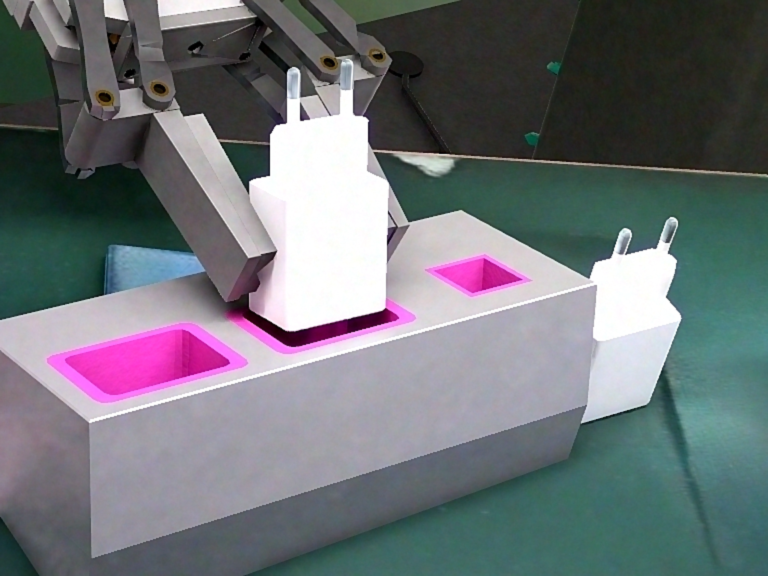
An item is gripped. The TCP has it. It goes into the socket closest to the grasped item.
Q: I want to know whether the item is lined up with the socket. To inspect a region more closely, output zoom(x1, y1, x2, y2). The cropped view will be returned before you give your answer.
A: zoom(60, 0, 520, 460)
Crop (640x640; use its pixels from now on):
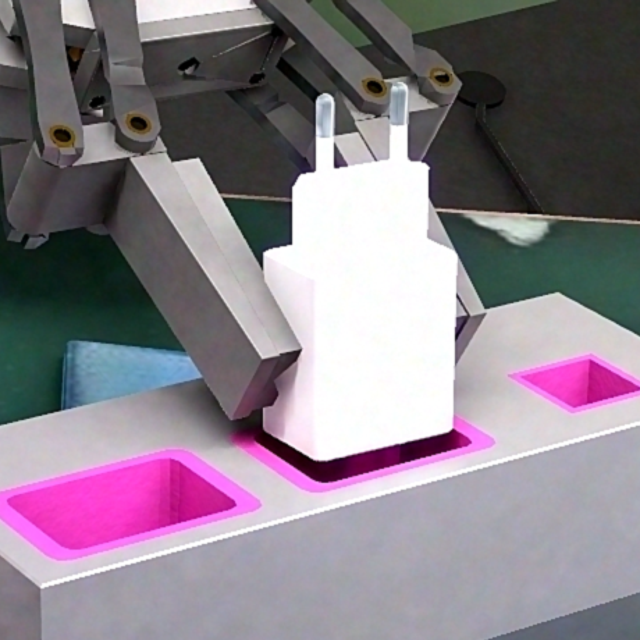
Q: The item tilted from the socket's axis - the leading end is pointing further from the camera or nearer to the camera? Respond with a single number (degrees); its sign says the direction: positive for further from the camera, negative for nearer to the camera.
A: -3.4
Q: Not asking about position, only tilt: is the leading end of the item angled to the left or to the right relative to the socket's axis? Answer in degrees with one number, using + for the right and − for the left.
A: 0.7
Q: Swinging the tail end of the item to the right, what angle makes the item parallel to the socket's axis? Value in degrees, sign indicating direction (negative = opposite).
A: 0.7
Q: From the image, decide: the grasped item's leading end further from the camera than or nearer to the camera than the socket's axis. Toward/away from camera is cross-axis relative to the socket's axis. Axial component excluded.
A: Further
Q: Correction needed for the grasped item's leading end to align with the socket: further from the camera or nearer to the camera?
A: Nearer
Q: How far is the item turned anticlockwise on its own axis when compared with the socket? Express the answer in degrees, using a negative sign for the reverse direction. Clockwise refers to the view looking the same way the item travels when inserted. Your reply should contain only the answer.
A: -0.6
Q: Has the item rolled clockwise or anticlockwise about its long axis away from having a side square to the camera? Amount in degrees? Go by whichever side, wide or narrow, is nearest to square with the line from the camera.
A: Anticlockwise, 33.8°
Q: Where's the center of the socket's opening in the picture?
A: (362, 439)
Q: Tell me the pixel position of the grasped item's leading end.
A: (357, 431)
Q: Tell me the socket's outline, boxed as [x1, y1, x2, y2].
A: [247, 397, 477, 485]
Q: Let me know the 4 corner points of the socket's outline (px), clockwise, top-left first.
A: (247, 436), (402, 397), (477, 443), (320, 485)
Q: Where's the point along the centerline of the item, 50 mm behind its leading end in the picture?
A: (361, 219)
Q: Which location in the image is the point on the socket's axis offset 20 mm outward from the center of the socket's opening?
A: (365, 358)
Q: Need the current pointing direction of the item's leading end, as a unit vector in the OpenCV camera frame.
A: [-0.02, 0.94, 0.35]
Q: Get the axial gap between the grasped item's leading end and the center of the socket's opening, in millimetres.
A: 1 mm
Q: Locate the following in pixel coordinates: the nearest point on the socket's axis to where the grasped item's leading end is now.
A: (363, 435)
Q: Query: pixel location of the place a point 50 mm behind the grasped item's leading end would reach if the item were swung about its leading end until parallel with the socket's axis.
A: (363, 224)
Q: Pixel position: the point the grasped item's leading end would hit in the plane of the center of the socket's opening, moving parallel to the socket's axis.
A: (357, 435)
